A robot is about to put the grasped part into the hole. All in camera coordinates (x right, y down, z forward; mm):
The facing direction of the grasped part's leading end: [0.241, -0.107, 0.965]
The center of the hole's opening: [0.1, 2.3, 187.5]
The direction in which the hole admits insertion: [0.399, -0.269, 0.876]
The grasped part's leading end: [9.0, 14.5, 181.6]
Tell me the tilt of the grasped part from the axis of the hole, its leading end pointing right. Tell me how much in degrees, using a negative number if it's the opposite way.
-9
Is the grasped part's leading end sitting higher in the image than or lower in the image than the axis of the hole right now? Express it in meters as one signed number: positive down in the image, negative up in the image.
0.0100
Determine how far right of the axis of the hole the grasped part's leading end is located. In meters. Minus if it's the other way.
0.0119
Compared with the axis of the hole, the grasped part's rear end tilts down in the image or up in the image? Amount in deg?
Up, 10°
